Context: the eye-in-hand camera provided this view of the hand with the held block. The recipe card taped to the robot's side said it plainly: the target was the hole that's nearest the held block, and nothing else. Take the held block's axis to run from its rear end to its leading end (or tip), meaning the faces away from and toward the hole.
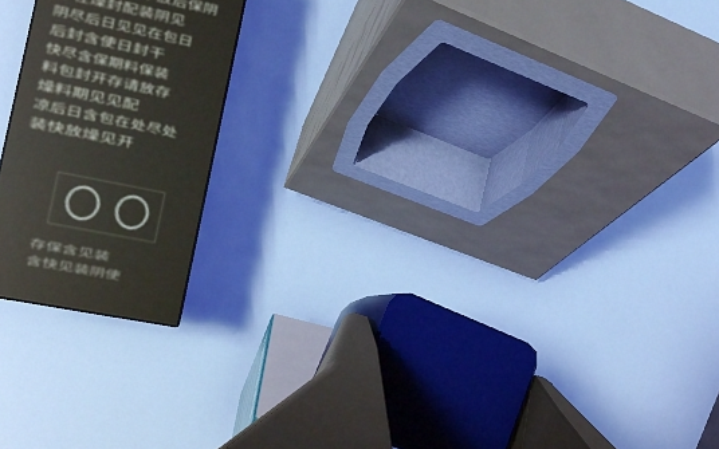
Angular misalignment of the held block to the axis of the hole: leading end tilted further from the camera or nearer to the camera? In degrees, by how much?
Nearer, 14.3°
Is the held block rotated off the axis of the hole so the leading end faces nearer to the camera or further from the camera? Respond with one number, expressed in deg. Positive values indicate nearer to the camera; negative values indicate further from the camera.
14.3
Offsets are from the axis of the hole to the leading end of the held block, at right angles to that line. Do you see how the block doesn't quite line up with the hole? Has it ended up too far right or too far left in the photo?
It's ended up too far right.
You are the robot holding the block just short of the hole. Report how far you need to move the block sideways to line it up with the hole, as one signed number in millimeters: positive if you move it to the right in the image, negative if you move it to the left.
-3.0 mm
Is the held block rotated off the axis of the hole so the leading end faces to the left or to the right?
Right
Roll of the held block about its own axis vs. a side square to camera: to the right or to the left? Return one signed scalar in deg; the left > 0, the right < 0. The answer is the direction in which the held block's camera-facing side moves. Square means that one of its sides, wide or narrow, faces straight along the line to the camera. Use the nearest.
-12.4
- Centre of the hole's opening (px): x=461, y=136
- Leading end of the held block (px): x=433, y=325
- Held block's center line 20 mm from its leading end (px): x=393, y=429
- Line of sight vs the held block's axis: 82.0°
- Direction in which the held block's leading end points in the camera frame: [0.34, -0.90, 0.25]
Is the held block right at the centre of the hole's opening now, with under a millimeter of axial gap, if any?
No
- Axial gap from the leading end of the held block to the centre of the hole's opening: 41.9 mm
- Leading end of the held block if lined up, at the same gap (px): x=416, y=325
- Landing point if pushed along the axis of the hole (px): x=477, y=136
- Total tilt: 16.3°
